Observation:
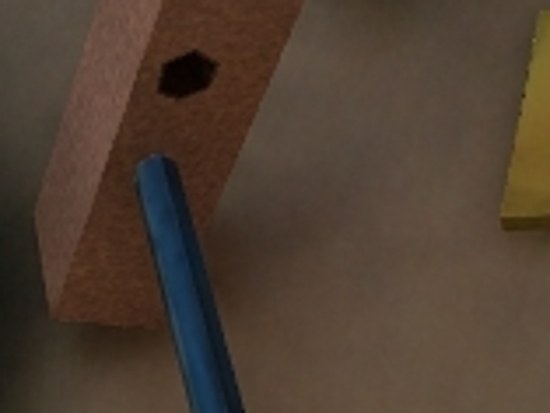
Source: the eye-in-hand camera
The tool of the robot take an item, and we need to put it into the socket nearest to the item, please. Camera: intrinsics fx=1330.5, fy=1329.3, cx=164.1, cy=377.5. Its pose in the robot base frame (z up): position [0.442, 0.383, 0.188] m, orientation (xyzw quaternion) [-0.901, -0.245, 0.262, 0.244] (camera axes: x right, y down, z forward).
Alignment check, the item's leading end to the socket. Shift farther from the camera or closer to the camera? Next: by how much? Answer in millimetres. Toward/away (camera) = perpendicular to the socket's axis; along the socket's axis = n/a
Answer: closer, 9 mm
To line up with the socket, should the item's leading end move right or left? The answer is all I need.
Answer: right
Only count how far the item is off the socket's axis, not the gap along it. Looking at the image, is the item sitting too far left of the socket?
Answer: Yes
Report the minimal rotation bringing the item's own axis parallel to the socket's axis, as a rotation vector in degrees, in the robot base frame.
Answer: [-5, -5, 1]
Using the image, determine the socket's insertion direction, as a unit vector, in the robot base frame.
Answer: [-0.74, 0.67, 0.00]
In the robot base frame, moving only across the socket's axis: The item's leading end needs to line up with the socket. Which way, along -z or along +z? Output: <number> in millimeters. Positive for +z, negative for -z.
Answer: +7
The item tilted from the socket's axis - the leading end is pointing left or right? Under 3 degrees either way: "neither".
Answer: neither
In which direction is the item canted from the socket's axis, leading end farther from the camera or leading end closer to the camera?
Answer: closer
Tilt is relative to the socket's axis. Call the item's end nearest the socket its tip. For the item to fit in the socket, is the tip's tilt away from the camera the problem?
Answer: No
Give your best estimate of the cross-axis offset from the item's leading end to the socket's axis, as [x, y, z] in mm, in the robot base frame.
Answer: [7.0, 7.7, 7.5]
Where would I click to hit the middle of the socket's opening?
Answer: x=187, y=75
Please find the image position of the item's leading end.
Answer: x=153, y=167
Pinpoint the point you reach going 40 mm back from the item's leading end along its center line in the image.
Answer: x=205, y=366
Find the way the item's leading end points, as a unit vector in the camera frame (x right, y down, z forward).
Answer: [-0.19, -0.82, 0.55]
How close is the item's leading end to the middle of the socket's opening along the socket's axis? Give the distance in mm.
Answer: 9 mm
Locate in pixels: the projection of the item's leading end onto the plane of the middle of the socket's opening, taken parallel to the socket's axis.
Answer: x=144, y=132
